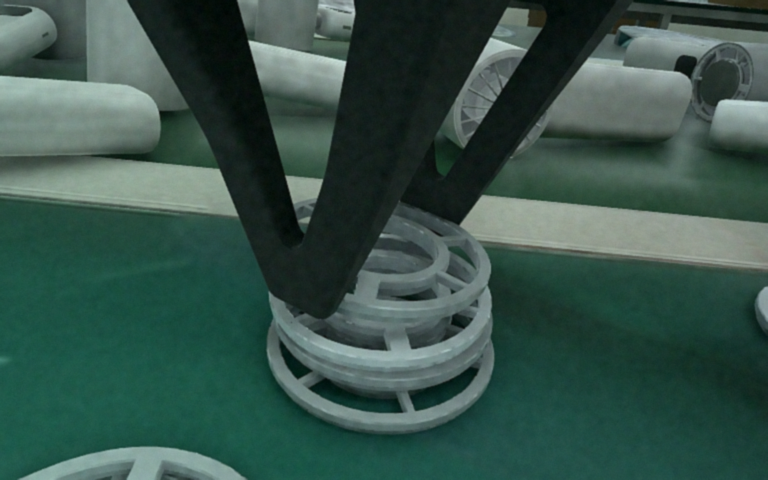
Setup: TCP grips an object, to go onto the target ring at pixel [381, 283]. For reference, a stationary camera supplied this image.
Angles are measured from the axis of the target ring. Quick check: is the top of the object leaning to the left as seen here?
No.
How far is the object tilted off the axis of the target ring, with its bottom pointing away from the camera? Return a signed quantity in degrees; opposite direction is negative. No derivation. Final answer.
-1.2
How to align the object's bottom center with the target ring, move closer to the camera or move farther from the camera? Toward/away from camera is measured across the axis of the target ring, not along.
Closer
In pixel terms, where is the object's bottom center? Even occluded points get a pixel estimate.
(376, 258)
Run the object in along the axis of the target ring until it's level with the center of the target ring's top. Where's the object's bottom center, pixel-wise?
(374, 279)
